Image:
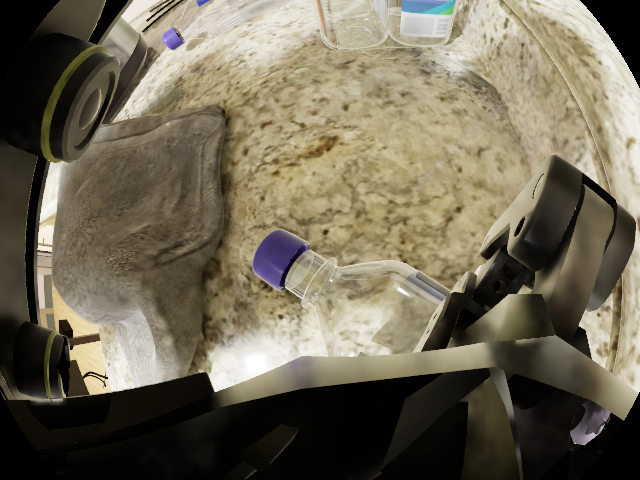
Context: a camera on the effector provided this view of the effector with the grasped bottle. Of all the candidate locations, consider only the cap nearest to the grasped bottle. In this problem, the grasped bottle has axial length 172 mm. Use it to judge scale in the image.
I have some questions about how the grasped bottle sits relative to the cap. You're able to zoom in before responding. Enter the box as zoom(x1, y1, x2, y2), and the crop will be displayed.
zoom(270, 170, 500, 400)
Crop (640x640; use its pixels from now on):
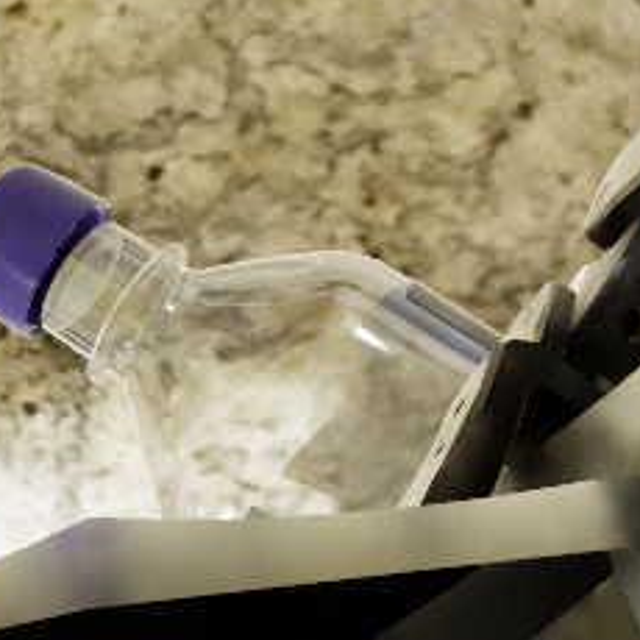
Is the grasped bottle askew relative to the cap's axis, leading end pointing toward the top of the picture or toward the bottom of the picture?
Up
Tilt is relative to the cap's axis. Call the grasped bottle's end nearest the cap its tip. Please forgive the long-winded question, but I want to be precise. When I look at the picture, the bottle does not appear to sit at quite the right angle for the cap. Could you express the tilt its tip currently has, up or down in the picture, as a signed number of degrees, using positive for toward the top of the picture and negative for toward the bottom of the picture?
+2.0°
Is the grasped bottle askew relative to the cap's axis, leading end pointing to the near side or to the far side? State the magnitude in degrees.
Far side, 6.5°
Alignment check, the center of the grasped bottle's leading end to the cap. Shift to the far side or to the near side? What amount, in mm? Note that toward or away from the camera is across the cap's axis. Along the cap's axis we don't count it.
Can't tell exactly from this view: probably between 6.0 mm to the near side and 5.0 mm to the far side. I'd look again from closer, or from another side.
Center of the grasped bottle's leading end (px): (81, 276)
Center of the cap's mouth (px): (68, 270)
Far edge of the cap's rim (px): (81, 278)
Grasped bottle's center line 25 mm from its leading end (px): (185, 344)
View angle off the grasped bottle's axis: 71.1°
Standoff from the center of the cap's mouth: 2.4 mm
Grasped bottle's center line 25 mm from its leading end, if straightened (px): (189, 340)
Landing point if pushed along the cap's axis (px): (71, 270)
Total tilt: 6.8°
